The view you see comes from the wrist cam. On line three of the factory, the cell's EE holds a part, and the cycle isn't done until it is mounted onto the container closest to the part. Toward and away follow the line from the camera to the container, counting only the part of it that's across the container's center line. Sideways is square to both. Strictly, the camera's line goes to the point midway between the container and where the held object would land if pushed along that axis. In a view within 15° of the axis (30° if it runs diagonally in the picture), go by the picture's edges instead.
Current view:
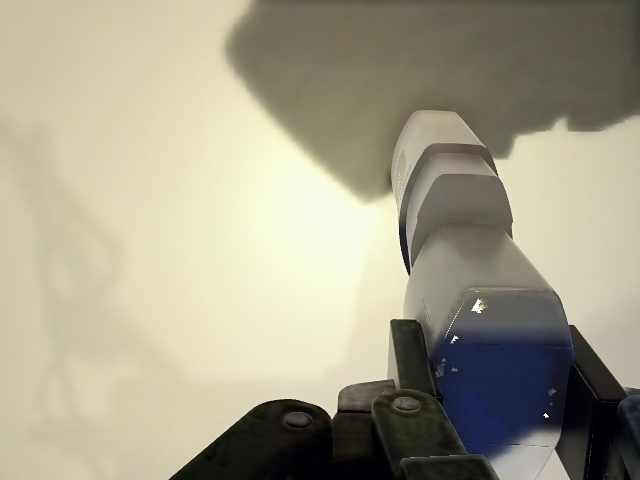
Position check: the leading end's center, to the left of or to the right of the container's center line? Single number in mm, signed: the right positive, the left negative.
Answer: -4.5
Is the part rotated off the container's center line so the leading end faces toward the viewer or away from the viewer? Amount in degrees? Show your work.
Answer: If it were straight, the part would be seen about 24° from end-on
It's seen about 25° from end-on
Its rear end leans 25 - 24 = 1° away from the viewer, so its leading end points toward the viewer
Answer: Toward, 1°
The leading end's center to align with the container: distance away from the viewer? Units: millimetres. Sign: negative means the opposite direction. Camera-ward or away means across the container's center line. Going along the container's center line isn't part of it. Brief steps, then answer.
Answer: Leading end at [460, 308], container at [461, 251]
Gap along the axis ≈ 1.9 mm
Pushed straight on, it lands at [460, 305]
Its miss has a component of 50.7 px away from the viewer
Scale that way ≈ 3.65 px/mm
Offset = 50.7 / 3.65 = 13.9 mm
Answer: -13.9
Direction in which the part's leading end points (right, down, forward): [0.01, -0.31, 0.95]
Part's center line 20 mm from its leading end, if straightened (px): [471, 342]
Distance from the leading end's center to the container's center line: 14.6 mm
